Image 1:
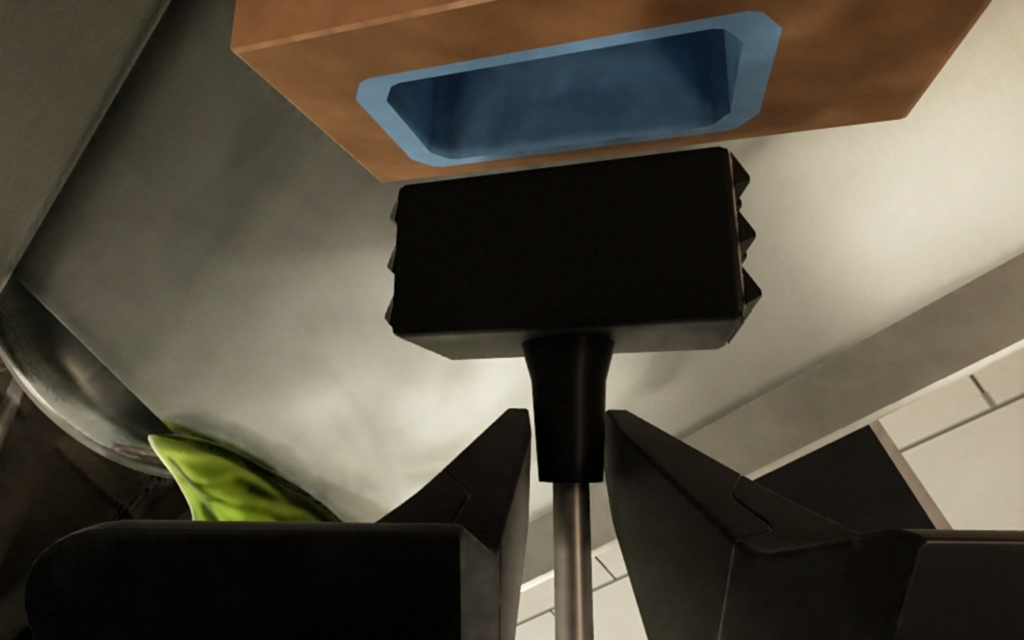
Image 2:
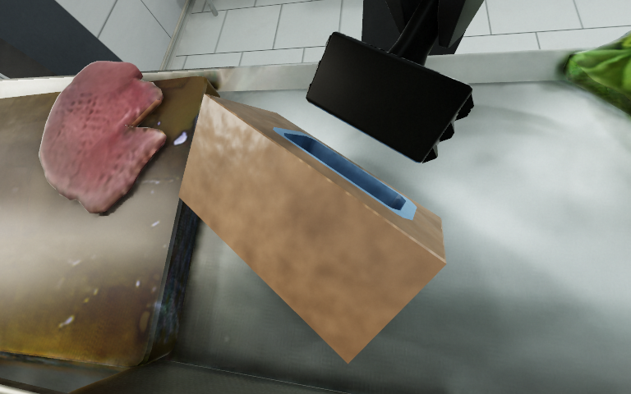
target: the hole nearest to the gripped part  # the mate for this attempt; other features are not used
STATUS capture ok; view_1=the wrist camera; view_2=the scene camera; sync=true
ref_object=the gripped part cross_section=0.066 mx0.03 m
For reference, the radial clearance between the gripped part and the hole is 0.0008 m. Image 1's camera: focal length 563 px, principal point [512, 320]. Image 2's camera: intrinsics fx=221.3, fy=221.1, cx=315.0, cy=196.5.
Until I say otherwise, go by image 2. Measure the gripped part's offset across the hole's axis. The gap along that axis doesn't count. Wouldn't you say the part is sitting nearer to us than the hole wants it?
No
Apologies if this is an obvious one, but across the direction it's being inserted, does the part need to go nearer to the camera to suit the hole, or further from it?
nearer
